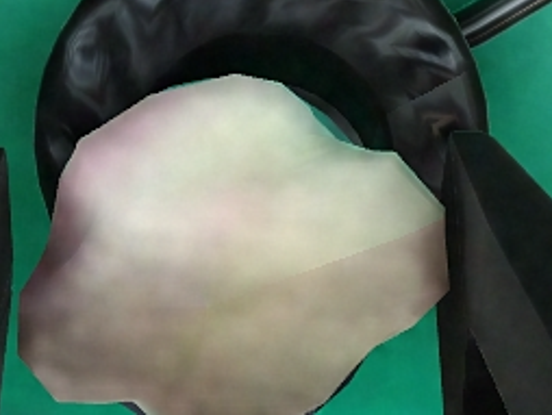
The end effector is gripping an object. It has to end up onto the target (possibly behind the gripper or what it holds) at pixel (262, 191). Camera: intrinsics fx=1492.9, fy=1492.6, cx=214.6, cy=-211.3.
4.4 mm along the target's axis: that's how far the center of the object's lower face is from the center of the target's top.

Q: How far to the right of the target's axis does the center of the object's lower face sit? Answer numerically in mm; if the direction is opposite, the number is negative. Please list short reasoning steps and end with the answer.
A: Leading end at (224, 236), target at (262, 191)
Gap along the axis ≈ 4.4 mm
Pushed straight on, it lands at (225, 214)
Its miss has a component of 37.4 px to the left
Scale that way ≈ 12.33 px/mm
Offset = 37.4 / 12.33 = 3.0 mm
Final answer: -3.0
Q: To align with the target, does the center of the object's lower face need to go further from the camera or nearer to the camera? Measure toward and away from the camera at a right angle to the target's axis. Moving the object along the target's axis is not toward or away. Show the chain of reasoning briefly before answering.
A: Leading end at (224, 236), target at (262, 191)
Gap along the axis ≈ 4.4 mm
Pushed straight on, it lands at (225, 214)
Its miss has a component of 23.2 px further from the camera
Scale that way ≈ 11.85 px/mm
Offset = 23.2 / 11.85 = 2.0 mm
Final answer: Nearer
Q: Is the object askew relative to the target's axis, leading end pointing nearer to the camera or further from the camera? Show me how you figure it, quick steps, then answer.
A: Leading end at (224, 236)
10 mm back along its center line: (222, 280)
If it were straight, that would be at (222, 294)
The difference has a component of 13.5 px nearer to the camera
At about 13.33 px/mm, that's 13.5 / 13.33 = 1.0 mm
Its back end leans asin(1.0 / 10) = 6° that way, so its leading end points further from the camera
Final answer: Further
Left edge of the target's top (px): (147, 191)
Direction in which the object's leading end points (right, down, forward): [0.02, -0.01, 1.00]
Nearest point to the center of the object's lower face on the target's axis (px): (263, 213)
